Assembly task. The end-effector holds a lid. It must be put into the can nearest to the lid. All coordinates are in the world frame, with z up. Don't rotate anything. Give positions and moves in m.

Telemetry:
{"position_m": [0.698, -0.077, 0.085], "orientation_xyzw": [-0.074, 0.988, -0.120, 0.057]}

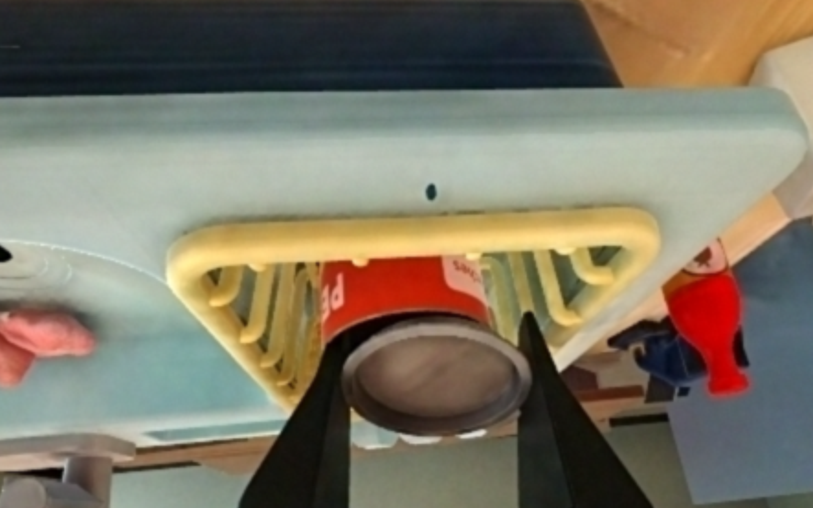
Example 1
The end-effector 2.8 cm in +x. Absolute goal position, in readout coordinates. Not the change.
[0.726, -0.077, 0.085]
